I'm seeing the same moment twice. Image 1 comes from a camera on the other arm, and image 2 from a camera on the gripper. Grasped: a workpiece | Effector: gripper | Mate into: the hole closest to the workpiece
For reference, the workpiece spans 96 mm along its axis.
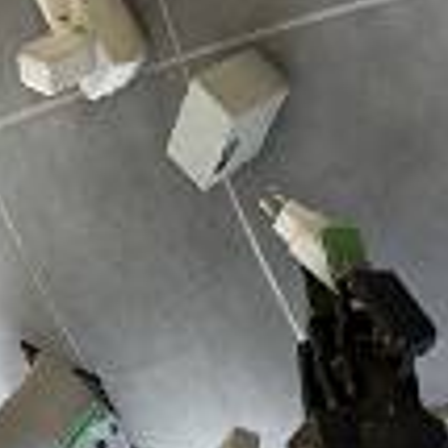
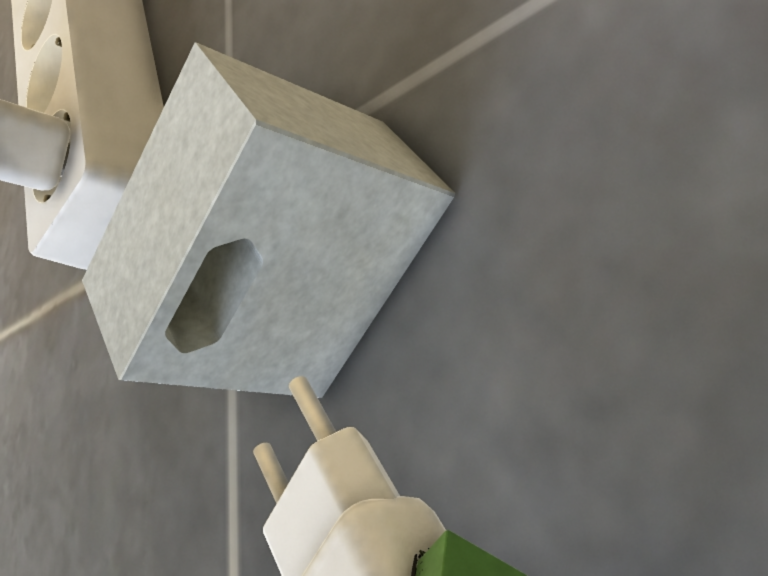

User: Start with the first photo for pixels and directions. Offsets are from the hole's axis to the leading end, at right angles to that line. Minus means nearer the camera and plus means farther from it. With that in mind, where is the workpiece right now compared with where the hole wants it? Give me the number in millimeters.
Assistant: +5.6 mm

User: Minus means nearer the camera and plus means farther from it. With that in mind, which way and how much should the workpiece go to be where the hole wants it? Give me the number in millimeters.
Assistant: -5.6 mm
